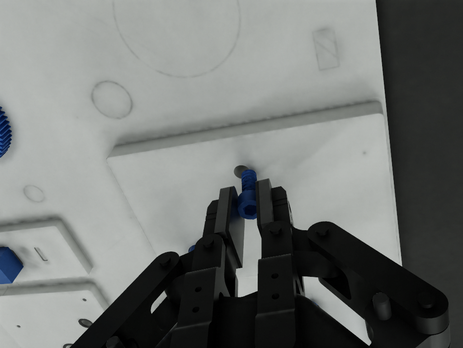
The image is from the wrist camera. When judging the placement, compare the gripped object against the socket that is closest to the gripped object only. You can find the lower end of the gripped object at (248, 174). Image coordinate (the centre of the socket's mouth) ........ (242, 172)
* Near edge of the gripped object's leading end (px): (250, 168)
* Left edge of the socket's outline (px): (233, 170)
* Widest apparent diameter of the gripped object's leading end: 15 px
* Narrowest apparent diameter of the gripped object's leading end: 12 px
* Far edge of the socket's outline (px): (240, 178)
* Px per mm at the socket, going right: 1.8
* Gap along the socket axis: 2.1 mm
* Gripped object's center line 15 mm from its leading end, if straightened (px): (245, 192)
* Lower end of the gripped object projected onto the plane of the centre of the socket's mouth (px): (249, 172)

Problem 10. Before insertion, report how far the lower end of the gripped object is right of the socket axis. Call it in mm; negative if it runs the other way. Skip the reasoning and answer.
3.9

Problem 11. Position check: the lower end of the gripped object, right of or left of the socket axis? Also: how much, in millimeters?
3.9 mm right
